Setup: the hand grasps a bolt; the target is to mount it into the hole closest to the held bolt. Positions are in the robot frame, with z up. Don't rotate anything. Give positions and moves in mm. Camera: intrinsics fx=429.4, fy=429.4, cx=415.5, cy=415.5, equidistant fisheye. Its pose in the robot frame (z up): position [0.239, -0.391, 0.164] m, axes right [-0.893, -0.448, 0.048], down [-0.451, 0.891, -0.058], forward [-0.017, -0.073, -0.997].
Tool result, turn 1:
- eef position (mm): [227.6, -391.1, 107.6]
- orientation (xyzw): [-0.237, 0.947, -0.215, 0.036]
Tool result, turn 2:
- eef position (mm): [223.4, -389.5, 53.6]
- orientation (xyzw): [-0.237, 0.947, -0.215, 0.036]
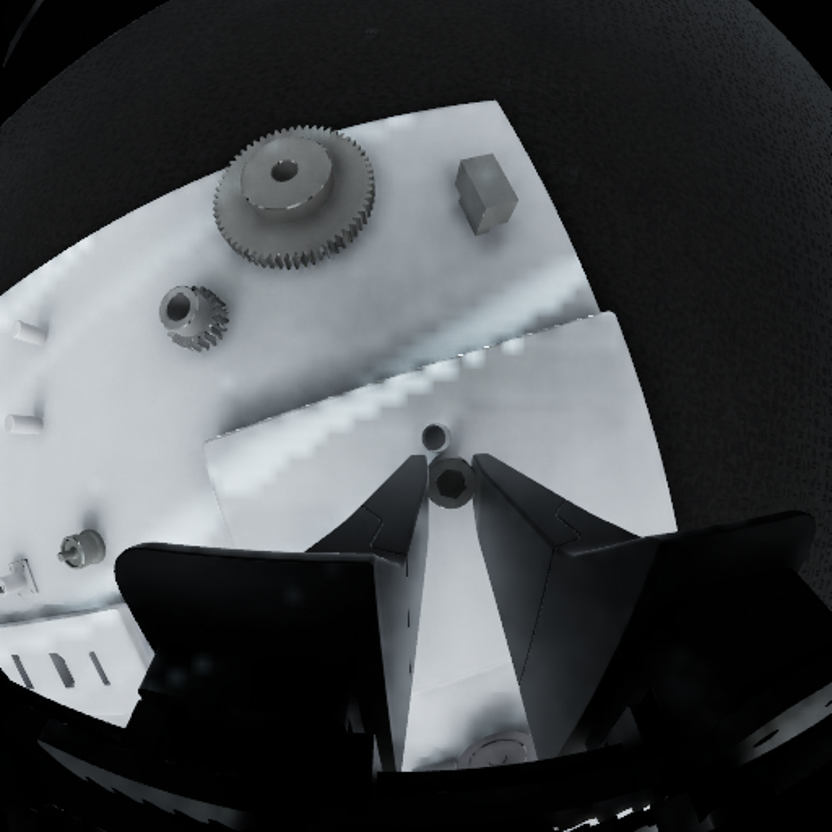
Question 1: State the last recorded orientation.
[-0.237, 0.947, -0.215, 0.036]

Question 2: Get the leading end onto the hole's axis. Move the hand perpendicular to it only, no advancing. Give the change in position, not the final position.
[6.0, -7.4, 0.0]

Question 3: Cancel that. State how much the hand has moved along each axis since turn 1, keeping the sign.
[-4.2, 1.6, -54.0]
